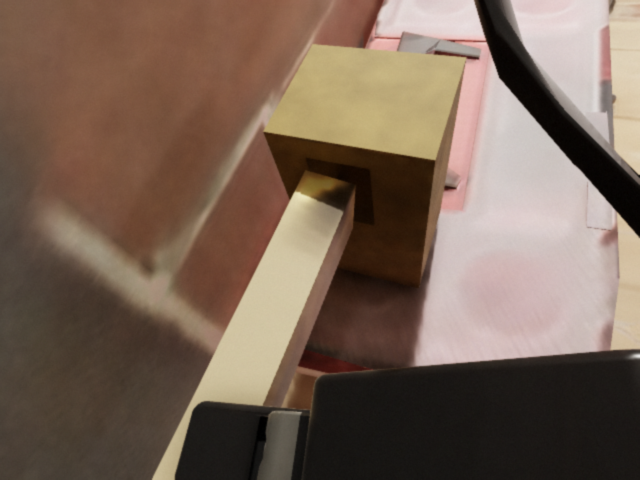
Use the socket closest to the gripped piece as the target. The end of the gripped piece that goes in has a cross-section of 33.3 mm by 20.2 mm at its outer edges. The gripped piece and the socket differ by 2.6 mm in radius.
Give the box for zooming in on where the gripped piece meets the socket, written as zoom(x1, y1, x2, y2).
zoom(140, 90, 520, 470)
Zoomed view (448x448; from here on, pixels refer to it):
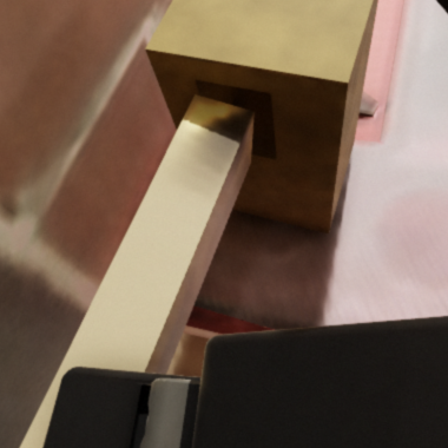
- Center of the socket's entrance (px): (238, 122)
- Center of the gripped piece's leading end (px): (225, 131)
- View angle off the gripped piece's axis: 59°
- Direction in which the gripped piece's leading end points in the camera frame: [0.36, -0.83, 0.43]
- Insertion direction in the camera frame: [0.35, -0.84, 0.42]
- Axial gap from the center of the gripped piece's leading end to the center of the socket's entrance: 3.4 mm
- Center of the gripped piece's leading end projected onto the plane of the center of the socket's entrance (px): (228, 123)
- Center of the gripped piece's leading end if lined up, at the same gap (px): (235, 130)
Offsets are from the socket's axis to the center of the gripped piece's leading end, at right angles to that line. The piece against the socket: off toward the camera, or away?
away
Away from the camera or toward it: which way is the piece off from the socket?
away
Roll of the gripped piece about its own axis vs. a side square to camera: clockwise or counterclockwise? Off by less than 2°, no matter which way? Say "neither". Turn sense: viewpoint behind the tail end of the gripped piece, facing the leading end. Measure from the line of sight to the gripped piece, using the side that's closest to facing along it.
Counterclockwise
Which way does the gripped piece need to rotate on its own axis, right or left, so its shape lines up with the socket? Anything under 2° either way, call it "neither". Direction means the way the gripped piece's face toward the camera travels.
Left
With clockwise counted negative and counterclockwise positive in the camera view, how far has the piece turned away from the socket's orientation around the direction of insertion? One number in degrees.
-7°
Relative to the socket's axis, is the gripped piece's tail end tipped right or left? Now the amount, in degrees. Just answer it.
Left, 1°
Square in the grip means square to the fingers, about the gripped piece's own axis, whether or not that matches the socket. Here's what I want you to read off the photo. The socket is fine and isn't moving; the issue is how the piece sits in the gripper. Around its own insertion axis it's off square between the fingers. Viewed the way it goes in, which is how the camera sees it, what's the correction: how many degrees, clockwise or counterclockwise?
17 degrees counterclockwise
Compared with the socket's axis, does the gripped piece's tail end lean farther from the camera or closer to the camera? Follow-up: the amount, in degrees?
0°
